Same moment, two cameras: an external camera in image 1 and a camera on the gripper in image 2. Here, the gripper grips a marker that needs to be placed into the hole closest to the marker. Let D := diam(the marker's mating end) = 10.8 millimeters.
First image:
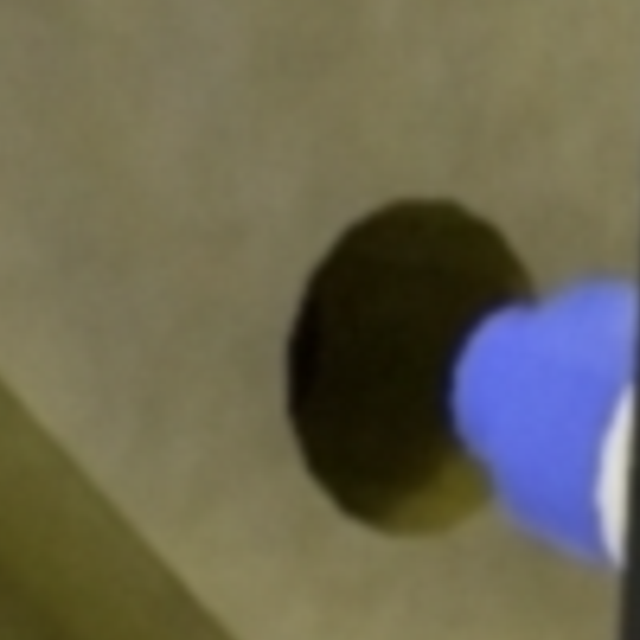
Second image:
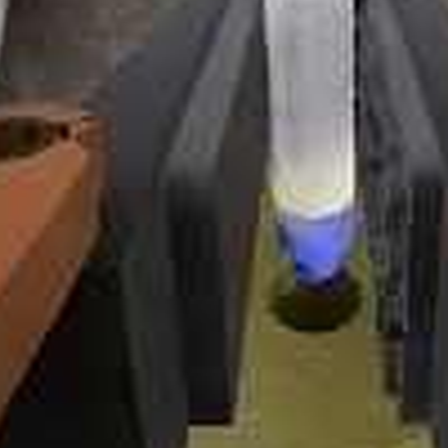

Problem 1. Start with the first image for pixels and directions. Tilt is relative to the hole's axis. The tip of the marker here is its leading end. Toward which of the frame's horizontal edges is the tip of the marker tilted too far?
Toward the top edge
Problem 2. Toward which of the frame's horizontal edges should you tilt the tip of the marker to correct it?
Toward the bottom edge
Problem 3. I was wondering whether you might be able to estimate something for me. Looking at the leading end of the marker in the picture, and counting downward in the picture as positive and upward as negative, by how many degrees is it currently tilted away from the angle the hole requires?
-8°
